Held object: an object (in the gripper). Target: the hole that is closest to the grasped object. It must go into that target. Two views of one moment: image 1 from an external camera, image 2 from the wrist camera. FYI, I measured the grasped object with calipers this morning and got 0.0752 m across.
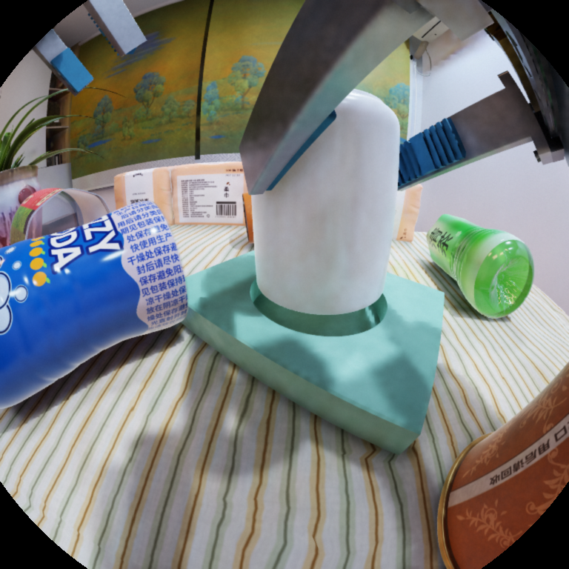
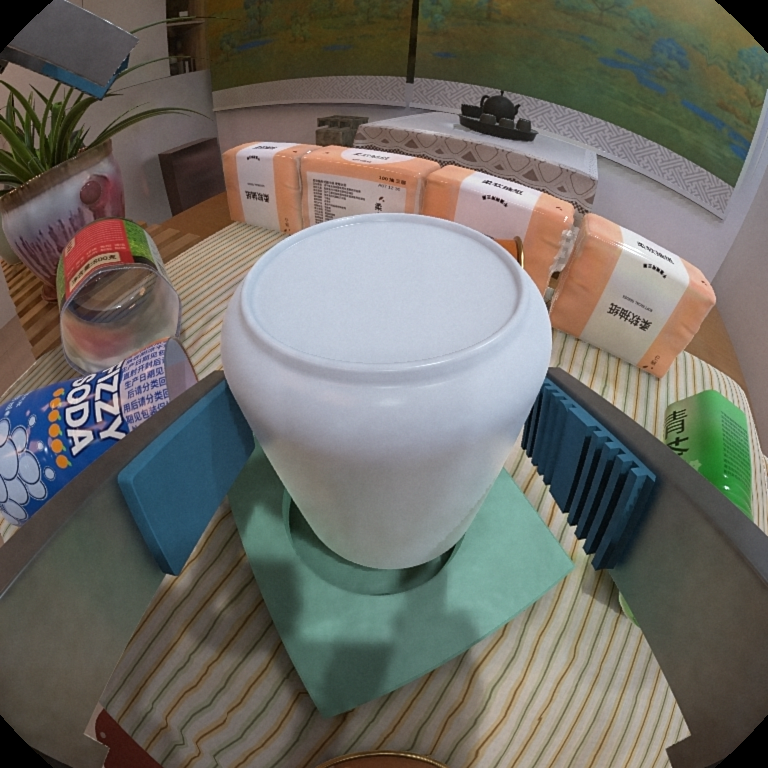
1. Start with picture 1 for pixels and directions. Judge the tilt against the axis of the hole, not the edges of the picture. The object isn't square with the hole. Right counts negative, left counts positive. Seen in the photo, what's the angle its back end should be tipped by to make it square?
-4°

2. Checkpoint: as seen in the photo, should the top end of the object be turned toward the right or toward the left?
right

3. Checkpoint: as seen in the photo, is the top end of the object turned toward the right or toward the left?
left

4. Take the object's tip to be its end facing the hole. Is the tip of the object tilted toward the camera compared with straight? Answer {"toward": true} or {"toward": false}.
{"toward": false}

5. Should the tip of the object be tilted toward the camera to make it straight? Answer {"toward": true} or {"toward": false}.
{"toward": true}

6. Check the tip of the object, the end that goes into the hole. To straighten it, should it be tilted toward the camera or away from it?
Toward the camera

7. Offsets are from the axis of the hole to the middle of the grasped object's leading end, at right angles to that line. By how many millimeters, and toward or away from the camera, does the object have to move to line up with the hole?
10.1 mm toward the camera.

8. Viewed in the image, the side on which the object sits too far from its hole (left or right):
Left
